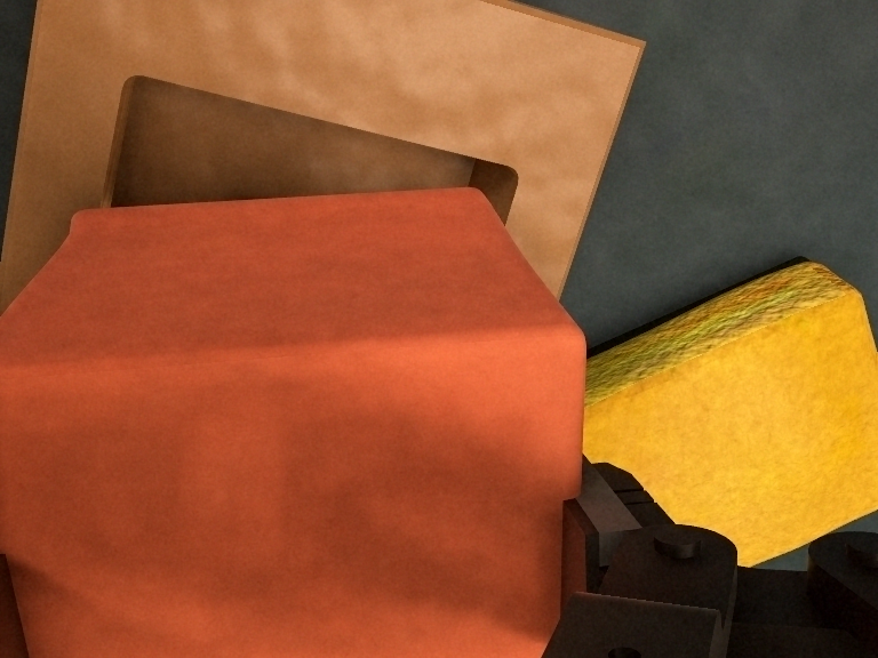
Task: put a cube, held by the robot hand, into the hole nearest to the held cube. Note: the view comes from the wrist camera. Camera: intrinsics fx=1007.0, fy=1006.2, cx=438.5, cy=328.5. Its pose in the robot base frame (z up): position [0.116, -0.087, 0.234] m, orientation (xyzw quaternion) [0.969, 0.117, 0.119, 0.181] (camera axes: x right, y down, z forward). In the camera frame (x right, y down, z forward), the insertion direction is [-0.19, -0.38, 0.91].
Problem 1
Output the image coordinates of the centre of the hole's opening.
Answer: [288, 309]
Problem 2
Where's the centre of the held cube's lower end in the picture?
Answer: [297, 378]
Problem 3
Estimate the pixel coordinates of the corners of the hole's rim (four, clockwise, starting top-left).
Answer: [121, 70], [523, 169], [420, 500], [57, 447]
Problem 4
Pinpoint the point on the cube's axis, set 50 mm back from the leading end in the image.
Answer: [299, 527]
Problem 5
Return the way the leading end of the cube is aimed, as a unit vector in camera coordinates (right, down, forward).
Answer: [-0.13, -0.37, 0.92]
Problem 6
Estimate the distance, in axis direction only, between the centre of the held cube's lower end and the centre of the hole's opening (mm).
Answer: 11 mm
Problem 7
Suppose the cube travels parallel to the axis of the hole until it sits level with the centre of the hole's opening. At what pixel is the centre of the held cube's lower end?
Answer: [294, 354]
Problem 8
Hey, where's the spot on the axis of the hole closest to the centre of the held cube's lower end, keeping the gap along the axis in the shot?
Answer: [291, 331]
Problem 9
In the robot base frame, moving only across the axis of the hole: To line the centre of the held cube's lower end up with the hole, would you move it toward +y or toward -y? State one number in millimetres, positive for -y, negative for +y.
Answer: -9
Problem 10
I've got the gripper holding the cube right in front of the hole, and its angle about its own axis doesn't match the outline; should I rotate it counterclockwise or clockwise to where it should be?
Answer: Rotate it 17° clockwise.
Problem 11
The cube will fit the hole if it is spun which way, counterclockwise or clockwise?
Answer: clockwise
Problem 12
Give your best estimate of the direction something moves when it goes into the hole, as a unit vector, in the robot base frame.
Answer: [0.00, 0.00, -1.00]
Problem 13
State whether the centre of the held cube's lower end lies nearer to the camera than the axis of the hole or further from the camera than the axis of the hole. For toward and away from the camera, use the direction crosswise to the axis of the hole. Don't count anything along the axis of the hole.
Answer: Further
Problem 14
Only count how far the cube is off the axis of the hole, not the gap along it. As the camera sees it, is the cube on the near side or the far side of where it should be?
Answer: the far side
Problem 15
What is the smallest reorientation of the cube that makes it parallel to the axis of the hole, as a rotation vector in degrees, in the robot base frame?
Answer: [0, 3, 0]
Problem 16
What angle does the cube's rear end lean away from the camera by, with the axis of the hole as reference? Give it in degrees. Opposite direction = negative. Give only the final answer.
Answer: -1
